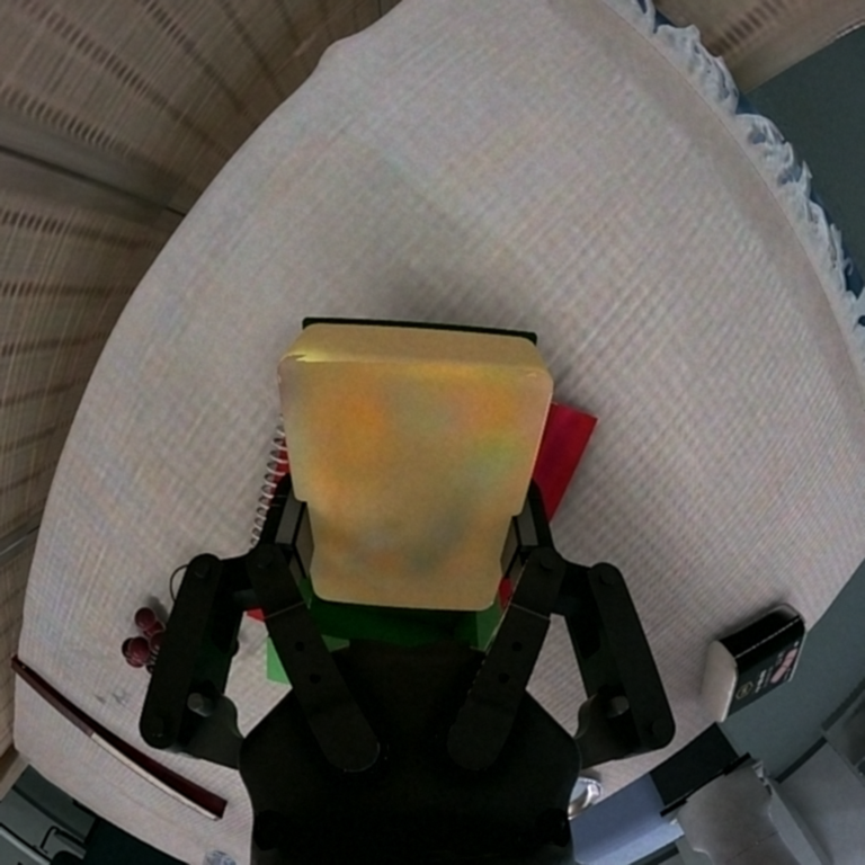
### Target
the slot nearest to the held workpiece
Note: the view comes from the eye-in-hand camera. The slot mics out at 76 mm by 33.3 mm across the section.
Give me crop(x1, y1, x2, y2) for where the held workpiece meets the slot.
crop(230, 230, 690, 690)
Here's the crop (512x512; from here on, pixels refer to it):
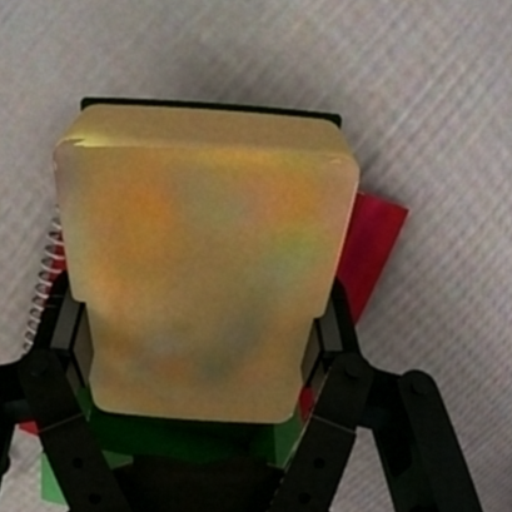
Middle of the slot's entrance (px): (185,429)
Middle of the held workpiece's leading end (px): (194,389)
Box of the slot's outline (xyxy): [81, 375, 277, 479]
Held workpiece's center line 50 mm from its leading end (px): (199,295)
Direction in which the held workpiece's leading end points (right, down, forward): [-0.07, 0.83, 0.56]
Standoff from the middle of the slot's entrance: 12.7 mm
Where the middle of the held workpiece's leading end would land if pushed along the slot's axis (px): (186,406)
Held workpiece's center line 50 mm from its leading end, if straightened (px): (236,301)
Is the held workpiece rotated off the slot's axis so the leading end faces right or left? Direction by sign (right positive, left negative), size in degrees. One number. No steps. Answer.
13
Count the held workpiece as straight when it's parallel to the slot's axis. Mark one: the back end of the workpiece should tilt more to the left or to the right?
right
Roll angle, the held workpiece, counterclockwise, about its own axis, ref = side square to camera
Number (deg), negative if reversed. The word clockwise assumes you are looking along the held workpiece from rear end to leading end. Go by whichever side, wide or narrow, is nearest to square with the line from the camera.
-1
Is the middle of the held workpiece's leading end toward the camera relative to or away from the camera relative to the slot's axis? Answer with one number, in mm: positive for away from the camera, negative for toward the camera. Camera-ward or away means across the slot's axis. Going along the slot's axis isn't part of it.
10.6
